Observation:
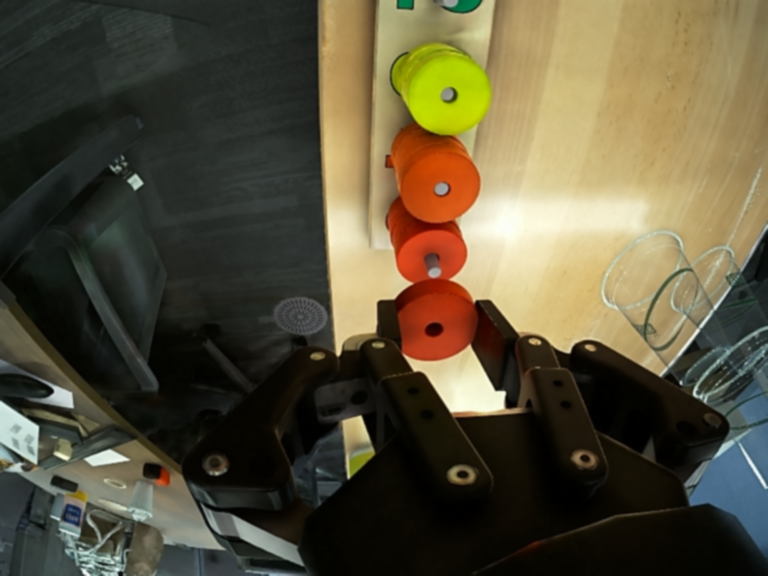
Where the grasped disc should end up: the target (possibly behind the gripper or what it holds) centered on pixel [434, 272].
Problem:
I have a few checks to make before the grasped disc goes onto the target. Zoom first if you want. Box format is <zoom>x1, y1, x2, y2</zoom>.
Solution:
<zoom>340, 240, 490, 390</zoom>
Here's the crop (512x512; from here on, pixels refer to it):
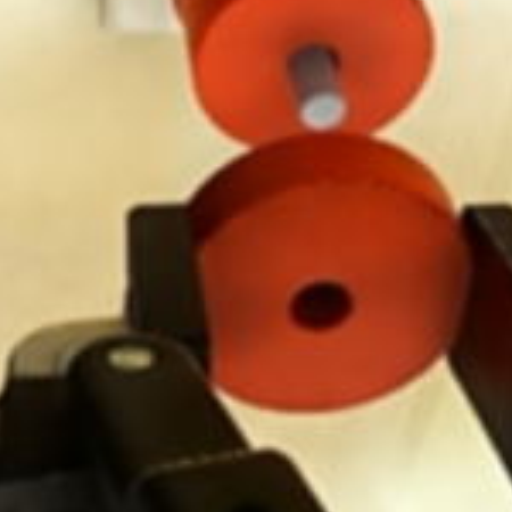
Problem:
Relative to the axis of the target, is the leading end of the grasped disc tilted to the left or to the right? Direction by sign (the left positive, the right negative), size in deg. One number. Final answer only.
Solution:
0
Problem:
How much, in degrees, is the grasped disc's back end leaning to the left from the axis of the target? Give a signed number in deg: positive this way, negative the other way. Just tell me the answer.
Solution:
0
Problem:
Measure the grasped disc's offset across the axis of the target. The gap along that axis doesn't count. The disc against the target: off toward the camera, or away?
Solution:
toward the camera
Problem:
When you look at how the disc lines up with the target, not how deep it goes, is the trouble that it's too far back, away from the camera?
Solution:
No
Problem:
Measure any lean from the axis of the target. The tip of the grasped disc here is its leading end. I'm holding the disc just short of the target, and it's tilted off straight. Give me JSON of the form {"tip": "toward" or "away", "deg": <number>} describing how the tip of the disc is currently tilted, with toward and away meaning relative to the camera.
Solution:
{"tip": "away", "deg": 10}
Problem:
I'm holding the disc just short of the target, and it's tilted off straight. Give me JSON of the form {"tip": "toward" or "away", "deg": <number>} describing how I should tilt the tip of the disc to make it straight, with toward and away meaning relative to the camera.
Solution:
{"tip": "toward", "deg": 10}
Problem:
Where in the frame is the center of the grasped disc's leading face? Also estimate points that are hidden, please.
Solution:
(314, 253)
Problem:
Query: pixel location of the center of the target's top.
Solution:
(323, 112)
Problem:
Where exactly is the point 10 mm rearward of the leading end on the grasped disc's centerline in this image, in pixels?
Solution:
(326, 305)
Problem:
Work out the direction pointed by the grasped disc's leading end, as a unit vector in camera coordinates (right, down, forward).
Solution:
[-0.05, -0.56, 0.83]
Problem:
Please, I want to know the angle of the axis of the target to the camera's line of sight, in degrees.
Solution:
43°
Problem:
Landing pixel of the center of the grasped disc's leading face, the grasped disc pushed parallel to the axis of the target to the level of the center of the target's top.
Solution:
(274, 98)
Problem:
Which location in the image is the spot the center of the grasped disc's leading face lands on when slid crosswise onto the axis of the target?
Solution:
(368, 266)
